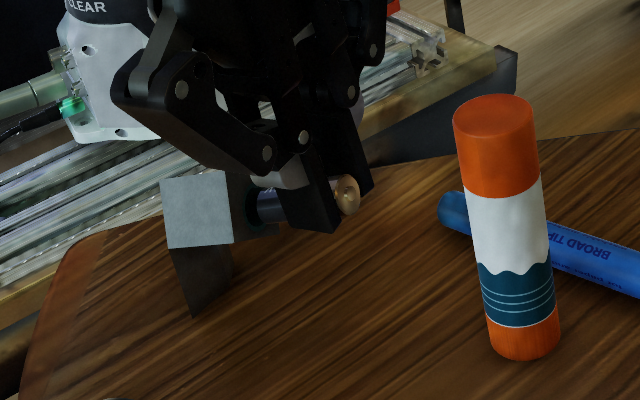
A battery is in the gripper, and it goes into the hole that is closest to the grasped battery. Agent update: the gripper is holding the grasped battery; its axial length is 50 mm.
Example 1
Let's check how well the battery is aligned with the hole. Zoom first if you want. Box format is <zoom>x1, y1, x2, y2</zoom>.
<zoom>190, 90, 410, 310</zoom>
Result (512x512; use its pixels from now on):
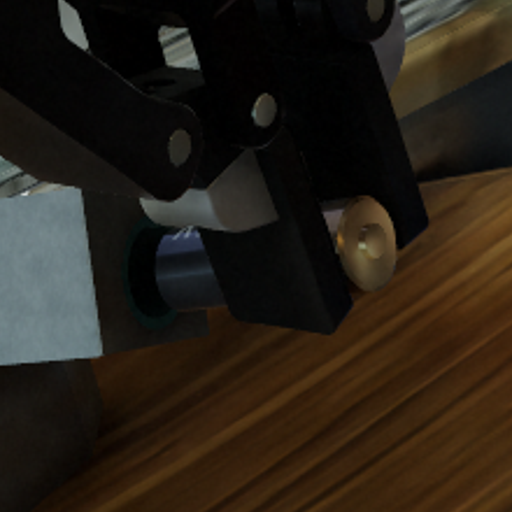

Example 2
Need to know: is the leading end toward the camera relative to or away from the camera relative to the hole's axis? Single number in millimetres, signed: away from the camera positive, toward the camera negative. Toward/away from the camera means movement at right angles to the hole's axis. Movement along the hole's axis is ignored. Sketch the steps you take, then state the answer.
Leading end at [180, 268], hole at [154, 271]
Gap along the axis ≈ 6.4 mm
Pushed straight in, it lands at [152, 271]
Its miss has a component of 1.3 px toward the camera
Scale that way ≈ 3.85 px/mm
Offset = 1.3 / 3.85 = 0.3 mm
Answer: -0.3

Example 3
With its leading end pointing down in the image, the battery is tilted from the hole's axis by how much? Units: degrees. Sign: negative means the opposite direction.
1

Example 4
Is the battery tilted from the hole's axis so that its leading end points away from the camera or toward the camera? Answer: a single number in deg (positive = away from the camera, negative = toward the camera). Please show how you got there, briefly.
If it were straight, the battery would be seen about 48° from end-on
It's seen about 40° from end-on
Its tail end leans 48 - 40 = 8° toward the camera, so its leading end points away from the camera
Answer: 8

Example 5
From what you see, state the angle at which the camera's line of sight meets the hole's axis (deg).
48°

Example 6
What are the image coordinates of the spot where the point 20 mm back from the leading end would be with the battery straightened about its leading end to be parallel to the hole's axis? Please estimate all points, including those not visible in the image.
[267, 258]

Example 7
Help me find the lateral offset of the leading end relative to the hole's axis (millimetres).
0.3 mm
